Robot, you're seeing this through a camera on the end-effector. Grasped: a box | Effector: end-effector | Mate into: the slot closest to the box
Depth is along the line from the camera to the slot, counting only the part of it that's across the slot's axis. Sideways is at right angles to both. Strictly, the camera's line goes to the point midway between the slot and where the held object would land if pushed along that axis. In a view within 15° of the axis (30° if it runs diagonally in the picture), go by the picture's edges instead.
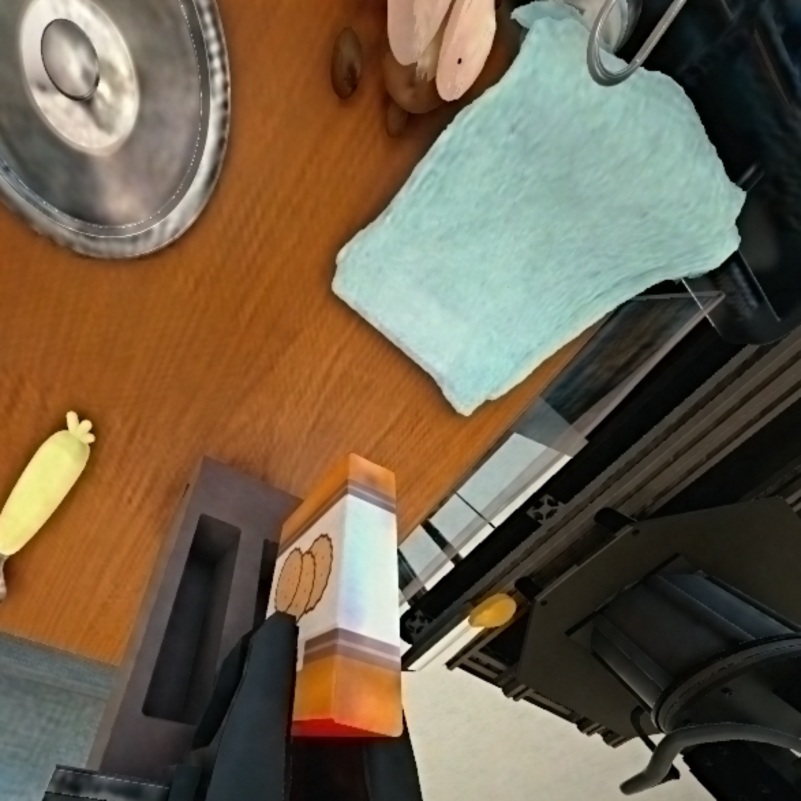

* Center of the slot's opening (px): (276, 624)
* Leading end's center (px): (288, 614)
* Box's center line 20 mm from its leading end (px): (316, 597)
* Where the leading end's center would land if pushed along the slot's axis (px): (279, 621)
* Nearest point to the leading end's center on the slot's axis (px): (285, 617)
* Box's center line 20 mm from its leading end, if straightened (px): (320, 589)
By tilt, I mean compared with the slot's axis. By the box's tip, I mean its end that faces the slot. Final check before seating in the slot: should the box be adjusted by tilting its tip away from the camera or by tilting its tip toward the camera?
It should be adjusted by tilting its tip 9.1° toward the camera.
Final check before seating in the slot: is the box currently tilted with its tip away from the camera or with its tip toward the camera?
It is tilted with its tip 9.1° away from the camera.
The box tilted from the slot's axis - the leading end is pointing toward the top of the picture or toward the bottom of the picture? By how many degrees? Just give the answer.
3.3° up
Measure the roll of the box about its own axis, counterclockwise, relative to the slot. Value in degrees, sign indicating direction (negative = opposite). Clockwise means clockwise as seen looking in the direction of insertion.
-1.1
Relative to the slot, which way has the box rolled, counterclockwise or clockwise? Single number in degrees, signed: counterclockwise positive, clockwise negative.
-1.1
